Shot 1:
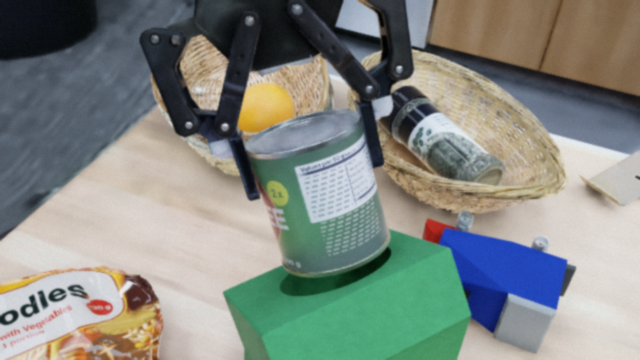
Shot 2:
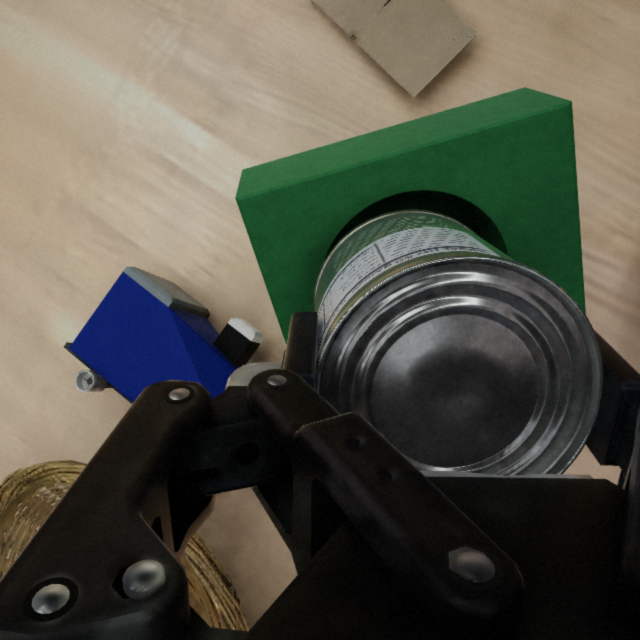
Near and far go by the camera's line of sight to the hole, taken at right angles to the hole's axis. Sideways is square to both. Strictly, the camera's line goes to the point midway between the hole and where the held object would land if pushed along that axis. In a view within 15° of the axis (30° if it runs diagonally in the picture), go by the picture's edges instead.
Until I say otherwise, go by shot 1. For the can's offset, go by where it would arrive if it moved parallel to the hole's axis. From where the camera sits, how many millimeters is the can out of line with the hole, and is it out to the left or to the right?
4.6 mm, to the right
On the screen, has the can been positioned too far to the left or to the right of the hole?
It has been positioned too far to the right.
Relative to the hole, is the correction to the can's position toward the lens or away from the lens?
Toward the lens
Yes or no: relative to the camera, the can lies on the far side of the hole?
Yes
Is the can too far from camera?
Yes
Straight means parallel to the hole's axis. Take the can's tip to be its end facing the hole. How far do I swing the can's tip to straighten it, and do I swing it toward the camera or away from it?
8.9°, toward the camera
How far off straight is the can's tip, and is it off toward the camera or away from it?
8.9°, away from the camera
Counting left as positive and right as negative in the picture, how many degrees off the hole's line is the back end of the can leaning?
-2.8°
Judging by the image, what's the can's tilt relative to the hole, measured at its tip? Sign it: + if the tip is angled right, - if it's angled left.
-2.8°
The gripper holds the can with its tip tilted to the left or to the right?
The tip is tilted to the left.
